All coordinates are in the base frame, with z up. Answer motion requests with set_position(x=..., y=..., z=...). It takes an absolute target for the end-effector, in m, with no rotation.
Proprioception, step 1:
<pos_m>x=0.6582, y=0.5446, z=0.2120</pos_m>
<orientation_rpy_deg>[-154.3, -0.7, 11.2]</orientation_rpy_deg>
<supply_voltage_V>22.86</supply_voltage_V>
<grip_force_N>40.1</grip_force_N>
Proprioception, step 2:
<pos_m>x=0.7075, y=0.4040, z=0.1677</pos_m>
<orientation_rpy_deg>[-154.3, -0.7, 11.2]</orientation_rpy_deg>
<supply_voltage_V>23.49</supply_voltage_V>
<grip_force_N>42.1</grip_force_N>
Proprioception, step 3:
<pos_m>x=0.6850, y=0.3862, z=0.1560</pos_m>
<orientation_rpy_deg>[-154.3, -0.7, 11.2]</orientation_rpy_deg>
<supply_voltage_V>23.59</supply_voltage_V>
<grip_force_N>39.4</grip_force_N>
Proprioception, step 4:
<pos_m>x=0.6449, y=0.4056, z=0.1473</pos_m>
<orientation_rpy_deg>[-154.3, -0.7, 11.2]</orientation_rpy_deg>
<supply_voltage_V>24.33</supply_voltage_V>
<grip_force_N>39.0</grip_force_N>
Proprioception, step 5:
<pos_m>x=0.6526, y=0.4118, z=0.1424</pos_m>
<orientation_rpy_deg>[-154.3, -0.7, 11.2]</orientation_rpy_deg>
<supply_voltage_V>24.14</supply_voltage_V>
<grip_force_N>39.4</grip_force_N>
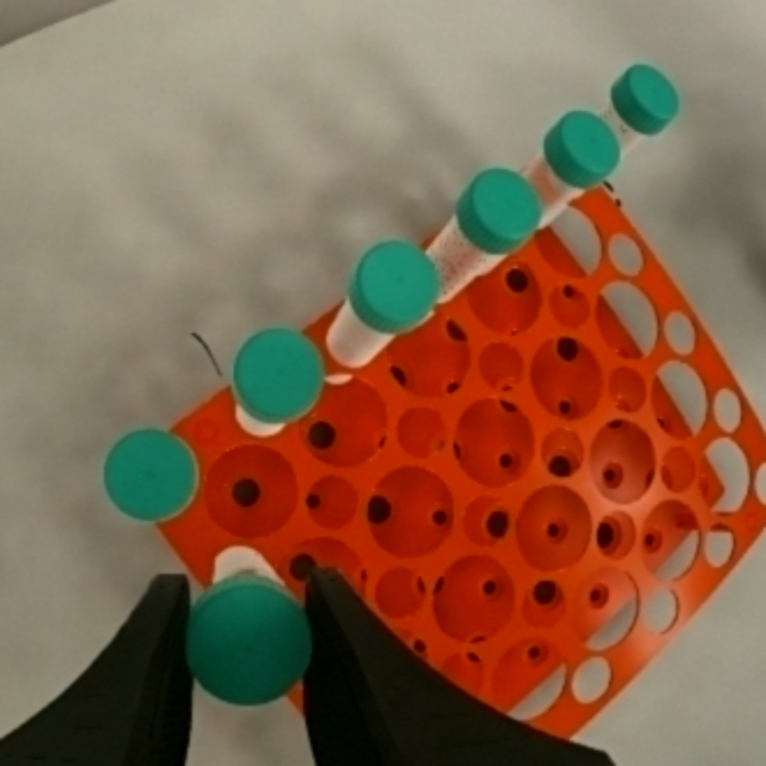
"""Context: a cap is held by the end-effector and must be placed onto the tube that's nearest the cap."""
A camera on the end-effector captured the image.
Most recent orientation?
[-154.3, -0.7, 11.2]
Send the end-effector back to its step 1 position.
set_position(x=0.6582, y=0.5446, z=0.2120)
